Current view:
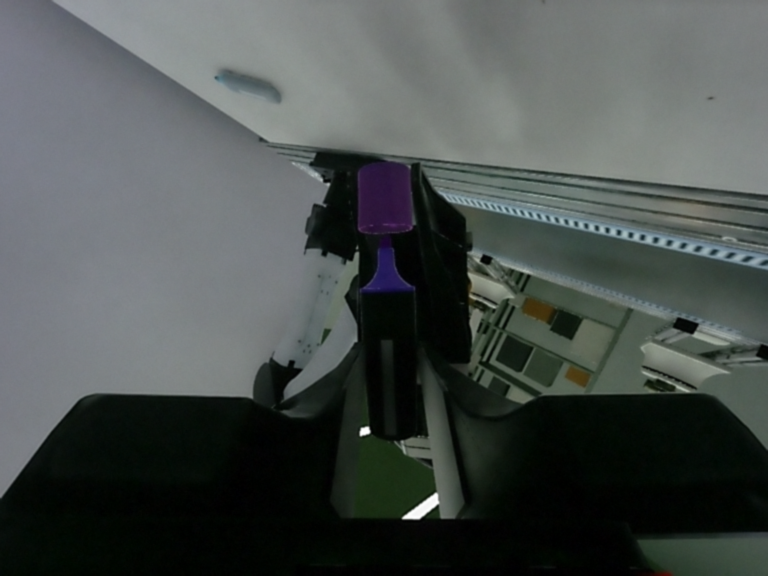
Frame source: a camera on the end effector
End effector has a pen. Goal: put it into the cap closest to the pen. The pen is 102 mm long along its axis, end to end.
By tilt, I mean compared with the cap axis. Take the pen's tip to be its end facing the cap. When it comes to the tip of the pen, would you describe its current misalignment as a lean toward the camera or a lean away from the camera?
Toward
